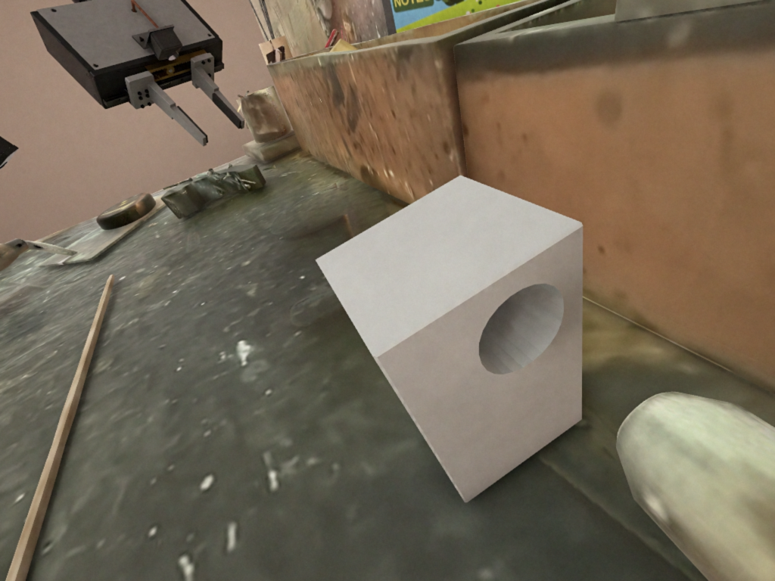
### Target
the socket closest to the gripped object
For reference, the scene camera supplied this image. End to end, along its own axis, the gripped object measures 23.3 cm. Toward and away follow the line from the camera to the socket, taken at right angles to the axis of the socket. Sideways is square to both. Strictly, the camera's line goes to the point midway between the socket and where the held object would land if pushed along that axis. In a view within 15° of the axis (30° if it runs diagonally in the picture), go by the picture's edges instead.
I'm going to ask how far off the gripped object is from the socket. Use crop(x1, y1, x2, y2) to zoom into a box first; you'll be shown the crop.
crop(355, 161, 775, 581)
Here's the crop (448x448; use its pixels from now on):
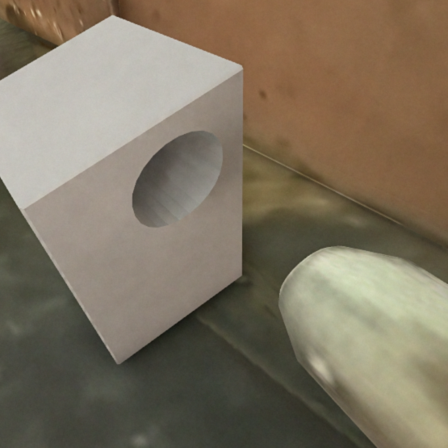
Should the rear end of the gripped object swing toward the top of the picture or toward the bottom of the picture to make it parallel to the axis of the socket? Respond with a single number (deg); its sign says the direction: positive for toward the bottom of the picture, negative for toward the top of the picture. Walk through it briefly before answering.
Leading end at (304, 274)
10 mm back along its center line: (384, 340)
If it were straight, that would be at (386, 338)
The difference has a component of 2.3 px toward the bottom of the picture
At about 8.56 px/mm, that's 2.3 / 8.56 = 0.3 mm
Its rear end leans asin(0.3 / 10) = 2° that way, so its leading end points toward the top of the picture
Final answer: -2
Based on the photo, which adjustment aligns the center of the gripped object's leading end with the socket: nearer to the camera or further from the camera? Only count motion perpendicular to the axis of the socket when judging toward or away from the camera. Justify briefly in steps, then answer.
Leading end at (304, 274), socket at (179, 182)
Gap along the axis ≈ 26.0 mm
Pushed straight in, it lands at (175, 172)
Its miss has a component of 9.4 px nearer to the camera
Scale that way ≈ 2.82 px/mm
Offset = 9.4 / 2.82 = 3.3 mm
Final answer: Further
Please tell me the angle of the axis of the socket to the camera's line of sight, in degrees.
59 deg
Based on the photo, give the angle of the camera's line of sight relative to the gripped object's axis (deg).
77 deg
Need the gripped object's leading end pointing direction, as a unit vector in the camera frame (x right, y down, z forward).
[-0.39, -0.50, 0.77]
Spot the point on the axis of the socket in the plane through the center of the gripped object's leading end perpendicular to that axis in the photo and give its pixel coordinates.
(304, 284)
